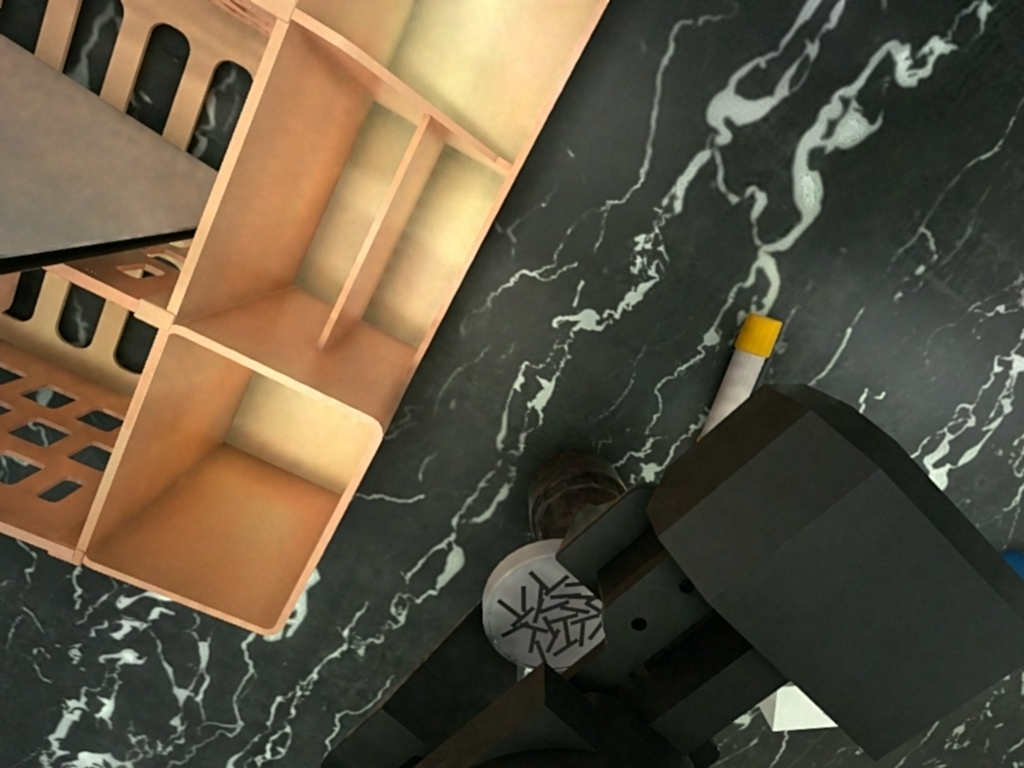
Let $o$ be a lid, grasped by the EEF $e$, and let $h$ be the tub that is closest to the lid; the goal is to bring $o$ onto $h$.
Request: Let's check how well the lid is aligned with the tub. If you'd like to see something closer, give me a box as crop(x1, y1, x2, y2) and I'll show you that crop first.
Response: crop(390, 410, 670, 690)
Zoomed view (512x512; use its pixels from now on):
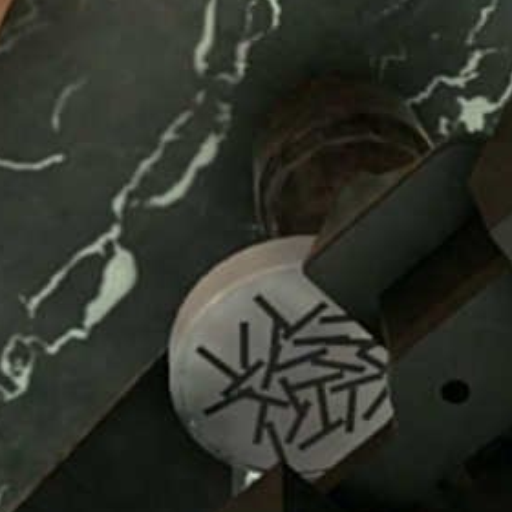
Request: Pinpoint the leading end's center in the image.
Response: x=300, y=344
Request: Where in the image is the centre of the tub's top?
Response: x=356, y=215
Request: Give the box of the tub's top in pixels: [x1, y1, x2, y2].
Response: [267, 135, 445, 291]
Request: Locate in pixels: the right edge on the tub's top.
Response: x=445, y=196
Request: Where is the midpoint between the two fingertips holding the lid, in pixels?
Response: x=286, y=262
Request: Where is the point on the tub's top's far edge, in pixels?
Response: x=372, y=290
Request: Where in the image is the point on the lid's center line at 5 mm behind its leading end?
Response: x=303, y=364
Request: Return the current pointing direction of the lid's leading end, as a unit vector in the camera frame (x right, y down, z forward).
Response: [-0.06, -0.34, 0.94]
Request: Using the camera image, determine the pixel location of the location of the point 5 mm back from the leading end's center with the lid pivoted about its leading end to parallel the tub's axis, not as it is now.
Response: x=303, y=363
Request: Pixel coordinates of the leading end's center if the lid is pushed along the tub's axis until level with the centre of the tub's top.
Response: x=277, y=202
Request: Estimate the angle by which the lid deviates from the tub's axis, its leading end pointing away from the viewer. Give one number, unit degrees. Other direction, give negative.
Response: -3
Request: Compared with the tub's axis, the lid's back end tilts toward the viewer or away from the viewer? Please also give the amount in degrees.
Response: Away, 3°
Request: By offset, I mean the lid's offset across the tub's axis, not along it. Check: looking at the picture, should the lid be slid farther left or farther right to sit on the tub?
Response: Farther right
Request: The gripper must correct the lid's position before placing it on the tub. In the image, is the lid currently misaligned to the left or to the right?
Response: To the left
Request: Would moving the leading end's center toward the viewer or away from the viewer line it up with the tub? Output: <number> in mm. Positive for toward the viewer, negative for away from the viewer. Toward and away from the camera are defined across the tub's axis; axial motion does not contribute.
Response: -7.8
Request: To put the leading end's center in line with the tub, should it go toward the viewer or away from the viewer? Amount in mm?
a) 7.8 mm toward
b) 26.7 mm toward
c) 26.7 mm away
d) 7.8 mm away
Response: d
